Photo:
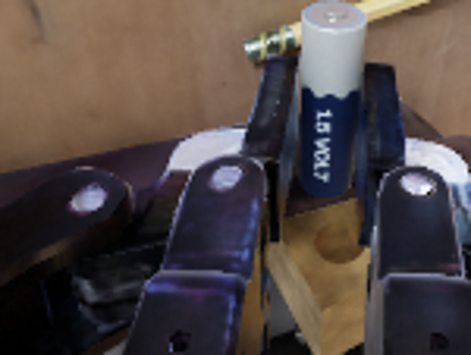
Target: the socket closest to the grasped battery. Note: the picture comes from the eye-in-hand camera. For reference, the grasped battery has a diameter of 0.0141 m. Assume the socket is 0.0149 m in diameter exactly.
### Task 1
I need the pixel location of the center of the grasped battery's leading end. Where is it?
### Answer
(326, 180)

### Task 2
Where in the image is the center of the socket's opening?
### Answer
(340, 242)

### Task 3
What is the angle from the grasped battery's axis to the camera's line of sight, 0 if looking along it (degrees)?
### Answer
46

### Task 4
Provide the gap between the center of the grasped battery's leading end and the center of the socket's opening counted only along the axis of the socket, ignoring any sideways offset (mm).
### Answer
25.7

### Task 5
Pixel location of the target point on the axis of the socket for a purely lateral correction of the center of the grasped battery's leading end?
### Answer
(344, 182)

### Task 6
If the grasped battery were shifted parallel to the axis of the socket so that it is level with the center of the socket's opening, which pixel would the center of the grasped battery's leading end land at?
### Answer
(323, 240)

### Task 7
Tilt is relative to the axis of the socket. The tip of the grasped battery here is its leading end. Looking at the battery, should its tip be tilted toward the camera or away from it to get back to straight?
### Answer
away

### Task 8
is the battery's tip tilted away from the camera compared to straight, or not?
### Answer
no
